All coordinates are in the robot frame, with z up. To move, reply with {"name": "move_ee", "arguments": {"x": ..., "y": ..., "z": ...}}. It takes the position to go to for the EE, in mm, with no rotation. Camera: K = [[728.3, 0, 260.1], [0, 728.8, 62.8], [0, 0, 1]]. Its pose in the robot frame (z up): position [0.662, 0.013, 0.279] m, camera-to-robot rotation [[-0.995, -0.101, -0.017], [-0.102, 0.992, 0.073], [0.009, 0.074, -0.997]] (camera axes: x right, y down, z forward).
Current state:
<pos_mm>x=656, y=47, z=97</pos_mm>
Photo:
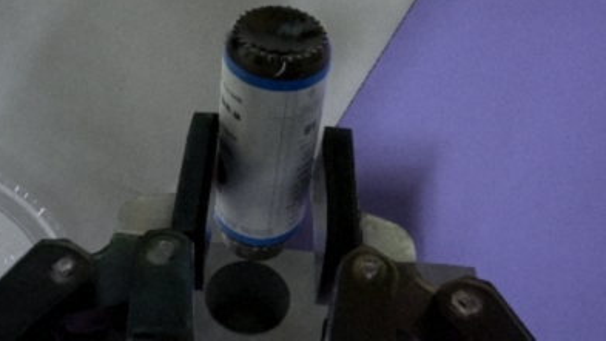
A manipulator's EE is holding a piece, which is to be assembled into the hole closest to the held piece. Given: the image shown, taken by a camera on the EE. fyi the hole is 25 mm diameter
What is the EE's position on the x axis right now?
656 mm
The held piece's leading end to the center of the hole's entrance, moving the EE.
{"name": "move_ee", "arguments": {"x": 656, "y": 69, "z": 87}}
